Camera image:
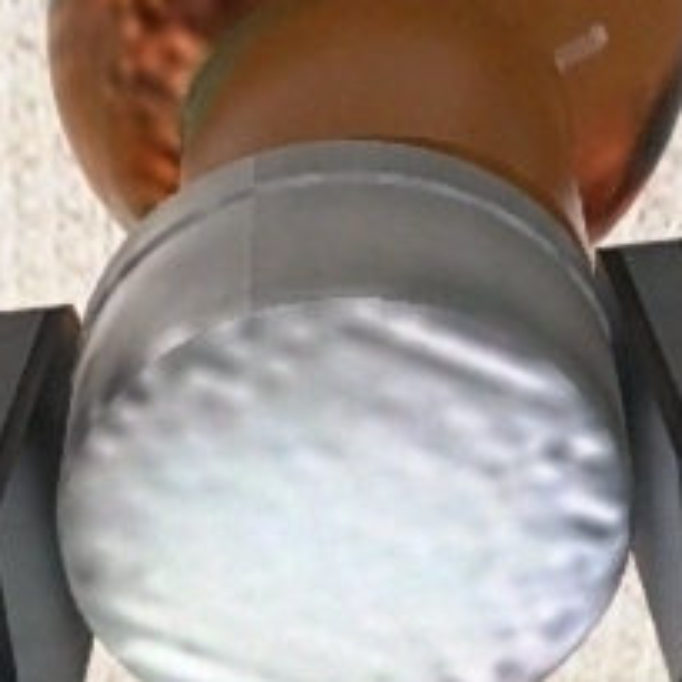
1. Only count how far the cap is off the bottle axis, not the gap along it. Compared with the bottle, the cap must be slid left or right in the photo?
Right
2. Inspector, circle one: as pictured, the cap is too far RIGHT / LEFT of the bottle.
Left
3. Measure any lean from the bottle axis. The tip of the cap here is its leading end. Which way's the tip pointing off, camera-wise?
Away from the camera.
